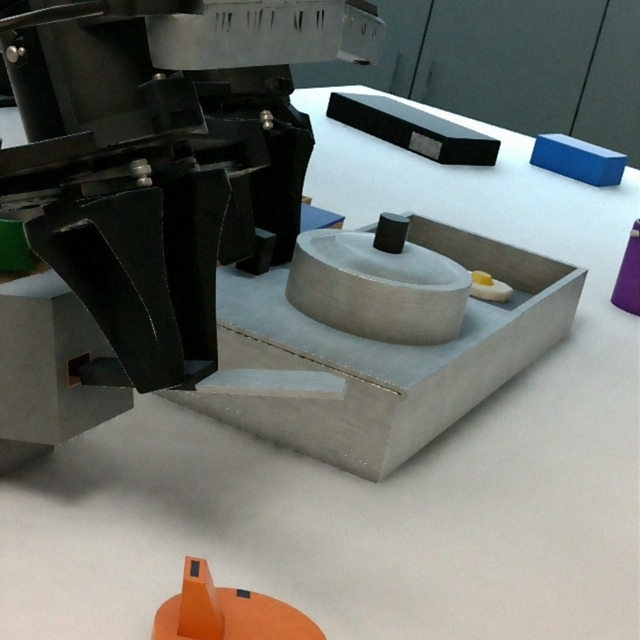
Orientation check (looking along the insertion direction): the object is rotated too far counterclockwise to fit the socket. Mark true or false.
True
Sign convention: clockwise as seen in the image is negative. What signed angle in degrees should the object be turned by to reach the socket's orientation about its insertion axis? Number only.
-11
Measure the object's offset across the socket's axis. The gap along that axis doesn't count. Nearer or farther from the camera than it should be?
nearer
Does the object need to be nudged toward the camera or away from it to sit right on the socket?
Away from it
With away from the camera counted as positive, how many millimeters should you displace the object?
2 mm
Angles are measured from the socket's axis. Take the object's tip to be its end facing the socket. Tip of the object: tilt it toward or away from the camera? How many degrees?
Toward, 16°
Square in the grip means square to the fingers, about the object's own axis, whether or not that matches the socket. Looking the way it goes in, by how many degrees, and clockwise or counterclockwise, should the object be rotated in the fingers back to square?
It should be rotated 11° clockwise back to square.
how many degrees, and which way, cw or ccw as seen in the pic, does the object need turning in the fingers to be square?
11° cw
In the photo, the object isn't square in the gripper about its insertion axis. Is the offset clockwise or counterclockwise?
Counterclockwise
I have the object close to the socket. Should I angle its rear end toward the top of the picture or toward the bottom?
Bottom
